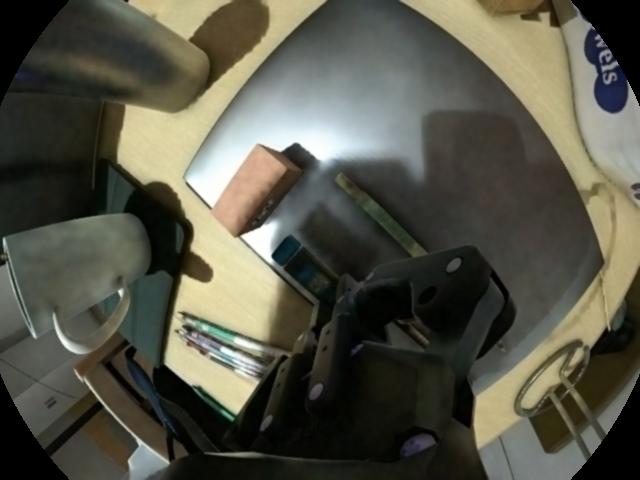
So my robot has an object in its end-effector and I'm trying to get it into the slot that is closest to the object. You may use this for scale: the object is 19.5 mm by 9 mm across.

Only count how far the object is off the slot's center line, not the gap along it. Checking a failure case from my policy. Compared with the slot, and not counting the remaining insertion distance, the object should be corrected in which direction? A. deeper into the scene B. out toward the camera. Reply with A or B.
B

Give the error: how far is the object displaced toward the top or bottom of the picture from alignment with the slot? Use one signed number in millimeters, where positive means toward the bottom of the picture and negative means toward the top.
+8.8 mm

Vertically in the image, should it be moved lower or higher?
Higher
